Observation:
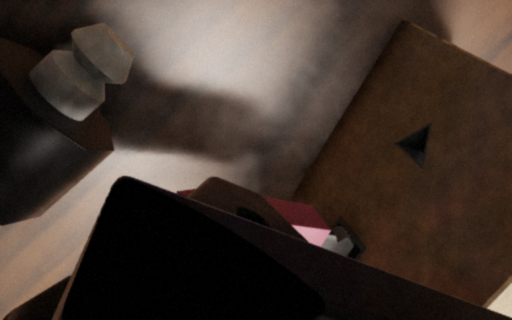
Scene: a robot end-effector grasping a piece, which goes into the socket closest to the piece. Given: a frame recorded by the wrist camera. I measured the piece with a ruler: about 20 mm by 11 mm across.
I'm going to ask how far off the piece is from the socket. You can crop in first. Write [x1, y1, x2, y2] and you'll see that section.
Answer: [280, 120, 480, 320]
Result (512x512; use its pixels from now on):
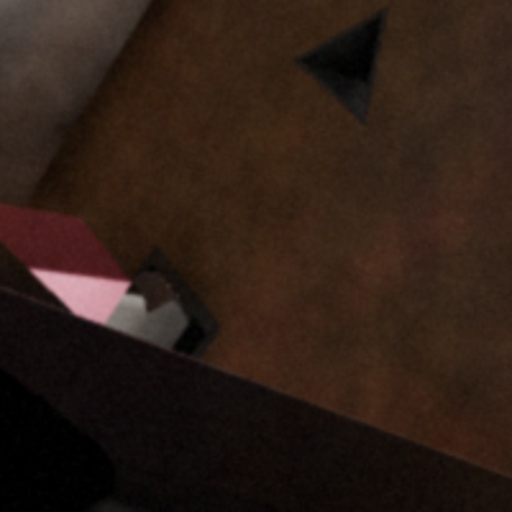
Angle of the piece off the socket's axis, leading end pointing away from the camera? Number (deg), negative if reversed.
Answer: 1
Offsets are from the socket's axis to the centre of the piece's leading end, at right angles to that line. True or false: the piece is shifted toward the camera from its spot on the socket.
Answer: True
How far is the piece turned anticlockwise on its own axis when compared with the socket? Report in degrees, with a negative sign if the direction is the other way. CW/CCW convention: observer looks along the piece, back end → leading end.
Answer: 2
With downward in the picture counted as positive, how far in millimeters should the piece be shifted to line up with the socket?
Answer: +4.1 mm
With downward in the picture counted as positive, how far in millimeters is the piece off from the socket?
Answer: -4.1 mm
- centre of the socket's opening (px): (131, 362)
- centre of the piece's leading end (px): (163, 330)
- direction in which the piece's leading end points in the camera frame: [0.81, 0.19, 0.56]
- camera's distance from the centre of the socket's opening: 14.3 cm
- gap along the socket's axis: 2.2 mm
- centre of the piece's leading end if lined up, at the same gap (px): (118, 361)
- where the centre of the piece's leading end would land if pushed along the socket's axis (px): (177, 332)
